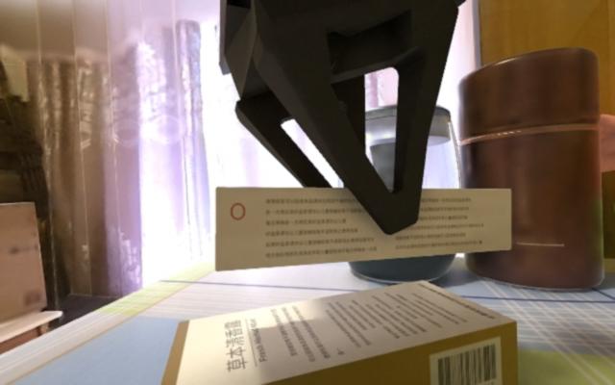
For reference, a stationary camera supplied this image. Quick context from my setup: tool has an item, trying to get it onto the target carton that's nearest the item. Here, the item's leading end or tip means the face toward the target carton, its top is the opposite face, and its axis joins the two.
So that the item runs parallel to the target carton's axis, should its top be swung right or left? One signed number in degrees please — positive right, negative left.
-3
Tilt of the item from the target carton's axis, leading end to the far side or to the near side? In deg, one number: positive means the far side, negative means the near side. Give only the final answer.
-2
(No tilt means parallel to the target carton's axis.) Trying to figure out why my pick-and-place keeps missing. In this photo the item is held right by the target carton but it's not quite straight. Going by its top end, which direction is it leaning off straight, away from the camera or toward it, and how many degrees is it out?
Away from the camera, 2°
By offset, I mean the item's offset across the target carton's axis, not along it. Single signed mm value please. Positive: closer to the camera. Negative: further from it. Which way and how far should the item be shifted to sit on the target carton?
-3
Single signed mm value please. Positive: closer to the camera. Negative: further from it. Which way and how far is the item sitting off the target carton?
3
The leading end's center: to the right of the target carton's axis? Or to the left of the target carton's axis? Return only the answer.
Right
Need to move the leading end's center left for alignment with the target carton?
Yes
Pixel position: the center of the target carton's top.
[338, 320]
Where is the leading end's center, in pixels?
[365, 250]
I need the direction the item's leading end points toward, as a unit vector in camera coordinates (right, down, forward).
[0.00, 1.00, 0.00]
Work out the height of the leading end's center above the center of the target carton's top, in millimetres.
33
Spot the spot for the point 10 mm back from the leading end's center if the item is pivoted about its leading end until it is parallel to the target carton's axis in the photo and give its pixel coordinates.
[364, 227]
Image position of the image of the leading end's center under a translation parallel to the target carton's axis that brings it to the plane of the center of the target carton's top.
[369, 324]
